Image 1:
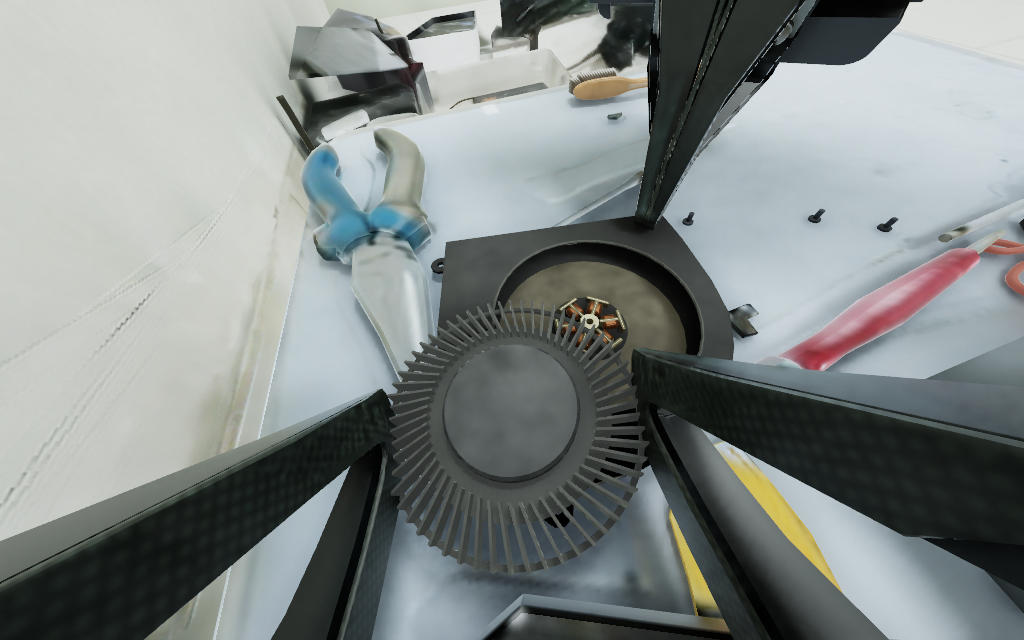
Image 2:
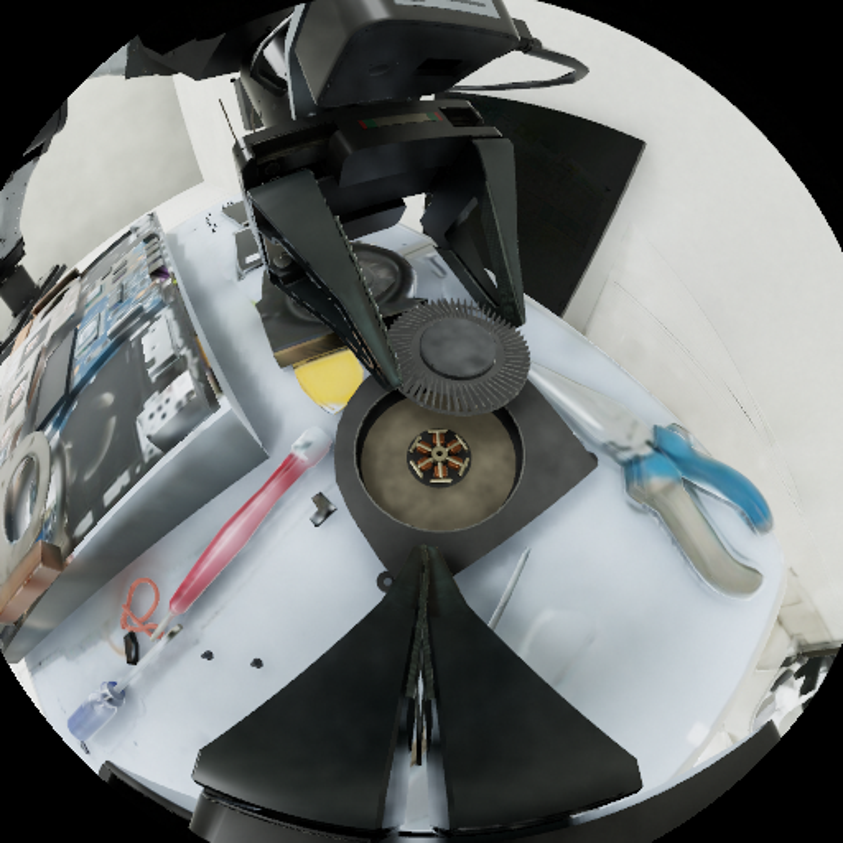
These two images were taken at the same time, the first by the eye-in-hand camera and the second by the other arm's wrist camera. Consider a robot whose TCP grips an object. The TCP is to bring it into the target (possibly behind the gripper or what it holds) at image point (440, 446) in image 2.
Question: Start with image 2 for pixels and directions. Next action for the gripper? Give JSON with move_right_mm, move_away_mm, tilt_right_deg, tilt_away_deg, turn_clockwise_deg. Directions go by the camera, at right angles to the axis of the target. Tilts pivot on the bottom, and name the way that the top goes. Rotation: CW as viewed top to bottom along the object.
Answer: {"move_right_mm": -2.6, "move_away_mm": -39.7, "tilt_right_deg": -1, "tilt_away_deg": 1, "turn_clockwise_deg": 0}

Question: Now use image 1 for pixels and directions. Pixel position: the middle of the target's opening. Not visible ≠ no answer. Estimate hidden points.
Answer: (592, 310)

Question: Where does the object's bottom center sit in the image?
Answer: (512, 410)

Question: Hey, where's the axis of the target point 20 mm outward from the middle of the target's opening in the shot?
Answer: (604, 263)

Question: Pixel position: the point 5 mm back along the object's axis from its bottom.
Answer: (509, 403)

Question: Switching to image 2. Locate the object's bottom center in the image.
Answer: (457, 352)

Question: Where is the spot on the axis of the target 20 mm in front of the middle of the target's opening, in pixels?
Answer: (442, 417)

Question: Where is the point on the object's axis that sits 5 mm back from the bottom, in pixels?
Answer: (458, 344)

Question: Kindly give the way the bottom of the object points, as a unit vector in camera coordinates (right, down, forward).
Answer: [-0.01, 0.49, 0.87]

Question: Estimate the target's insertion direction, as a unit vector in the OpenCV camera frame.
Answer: [0.01, 0.50, 0.87]

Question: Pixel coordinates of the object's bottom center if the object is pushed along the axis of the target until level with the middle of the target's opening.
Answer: (456, 361)

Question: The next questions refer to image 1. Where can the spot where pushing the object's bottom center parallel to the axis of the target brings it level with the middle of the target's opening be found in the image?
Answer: (513, 416)
